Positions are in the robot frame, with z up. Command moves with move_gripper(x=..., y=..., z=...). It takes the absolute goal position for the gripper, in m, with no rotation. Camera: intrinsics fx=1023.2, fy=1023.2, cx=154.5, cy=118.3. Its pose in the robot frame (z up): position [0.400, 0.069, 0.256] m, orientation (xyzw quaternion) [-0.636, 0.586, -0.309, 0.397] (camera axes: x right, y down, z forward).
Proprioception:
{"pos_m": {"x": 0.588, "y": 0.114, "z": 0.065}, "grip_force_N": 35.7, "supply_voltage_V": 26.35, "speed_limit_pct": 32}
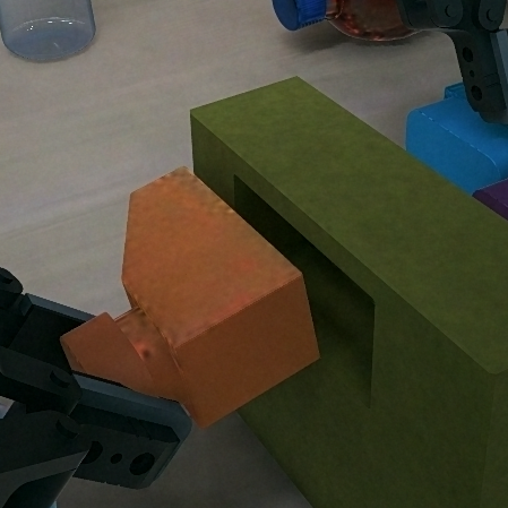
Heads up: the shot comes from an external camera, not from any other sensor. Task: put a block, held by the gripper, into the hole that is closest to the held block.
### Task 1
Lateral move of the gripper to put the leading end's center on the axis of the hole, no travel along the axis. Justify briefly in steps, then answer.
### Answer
Now at {"x": 0.588, "y": 0.114, "z": 0.065}
Move by {"x": -0.014, "y": -0.009, "z": -0.001}
x: 0.588 - 0.014 = 0.574
y: 0.114 - 0.009 = 0.105
z: 0.065 - 0.001 = 0.064
Answer: move_gripper(x=0.574, y=0.105, z=0.064)
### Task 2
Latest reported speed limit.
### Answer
32%
